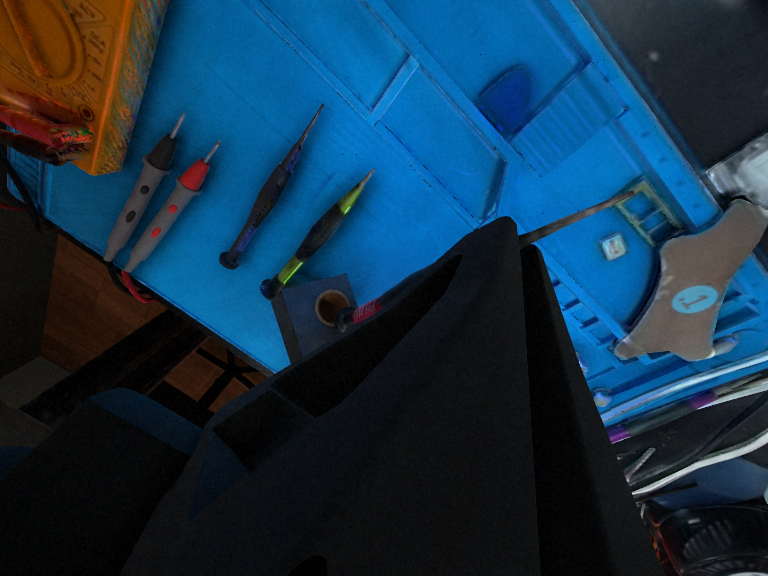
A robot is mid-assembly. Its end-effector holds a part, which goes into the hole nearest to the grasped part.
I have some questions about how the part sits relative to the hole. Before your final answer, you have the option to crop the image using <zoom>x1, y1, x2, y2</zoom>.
<zoom>300, 280, 410, 390</zoom>
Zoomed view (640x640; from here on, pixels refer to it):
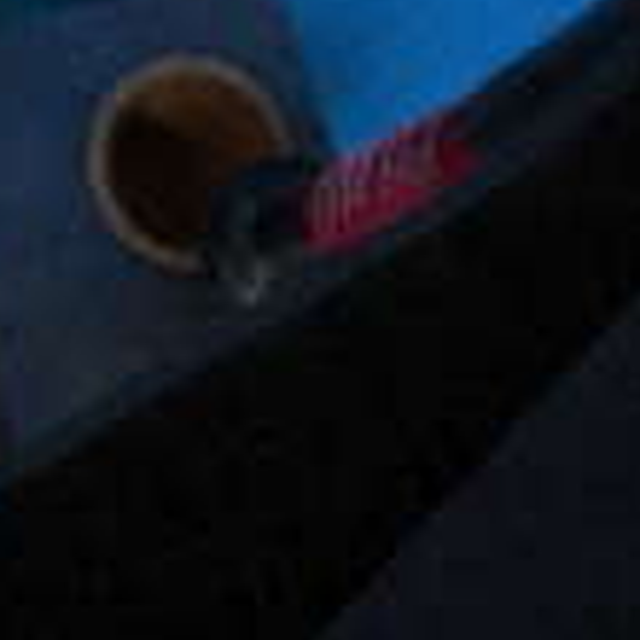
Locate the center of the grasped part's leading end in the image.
(266, 245)
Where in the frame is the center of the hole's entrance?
(195, 161)
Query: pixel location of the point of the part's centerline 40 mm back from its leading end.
(503, 139)
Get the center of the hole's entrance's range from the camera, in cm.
15.2 cm
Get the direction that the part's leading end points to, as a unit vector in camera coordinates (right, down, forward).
[-0.53, 0.29, 0.80]
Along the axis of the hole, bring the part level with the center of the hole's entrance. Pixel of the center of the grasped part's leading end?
(252, 250)
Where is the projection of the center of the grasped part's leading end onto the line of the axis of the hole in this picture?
(208, 154)
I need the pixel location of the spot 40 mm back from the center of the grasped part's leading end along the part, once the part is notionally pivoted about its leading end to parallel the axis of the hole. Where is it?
(471, 178)
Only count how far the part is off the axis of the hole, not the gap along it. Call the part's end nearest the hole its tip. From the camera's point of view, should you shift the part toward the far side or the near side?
The near side
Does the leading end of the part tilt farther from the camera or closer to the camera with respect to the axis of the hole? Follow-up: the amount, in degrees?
Closer, 5°
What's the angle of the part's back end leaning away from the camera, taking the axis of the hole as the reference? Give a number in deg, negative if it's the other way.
+5
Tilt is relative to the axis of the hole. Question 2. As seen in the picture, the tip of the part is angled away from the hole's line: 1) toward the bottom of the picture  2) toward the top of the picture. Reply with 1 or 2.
1
